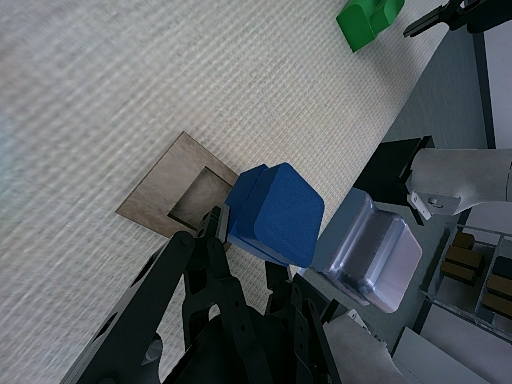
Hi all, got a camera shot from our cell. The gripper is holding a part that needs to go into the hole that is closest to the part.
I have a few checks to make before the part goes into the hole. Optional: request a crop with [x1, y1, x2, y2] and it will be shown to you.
[120, 120, 320, 320]
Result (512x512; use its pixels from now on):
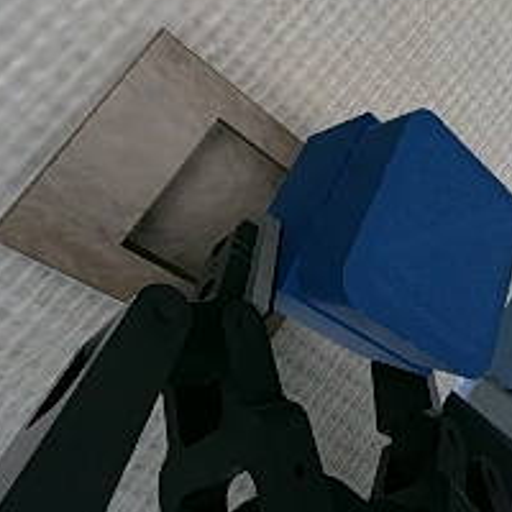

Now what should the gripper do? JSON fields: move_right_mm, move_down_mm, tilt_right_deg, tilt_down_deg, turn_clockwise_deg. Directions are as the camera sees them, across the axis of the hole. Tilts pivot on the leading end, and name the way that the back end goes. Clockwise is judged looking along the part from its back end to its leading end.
{"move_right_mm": -30.9, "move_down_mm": -5.9, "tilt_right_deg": -11, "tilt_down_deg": 14, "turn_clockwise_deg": 0}

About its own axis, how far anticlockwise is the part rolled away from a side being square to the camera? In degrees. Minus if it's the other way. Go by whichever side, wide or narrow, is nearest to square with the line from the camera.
-31
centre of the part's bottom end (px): (334, 246)
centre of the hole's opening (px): (235, 221)
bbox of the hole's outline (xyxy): [119, 116, 329, 316]
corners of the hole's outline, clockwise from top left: (218, 116), (329, 201), (250, 316), (119, 245)
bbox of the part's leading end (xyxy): [227, 136, 411, 356]
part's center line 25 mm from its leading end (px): (375, 245)
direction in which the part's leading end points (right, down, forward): [-0.60, 0.13, 0.79]

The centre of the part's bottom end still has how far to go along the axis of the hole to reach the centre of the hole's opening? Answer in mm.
Unclear from this far: about 21 to 40 mm. A closer look would settle it.
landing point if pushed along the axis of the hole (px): (302, 227)
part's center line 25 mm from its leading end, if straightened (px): (364, 264)
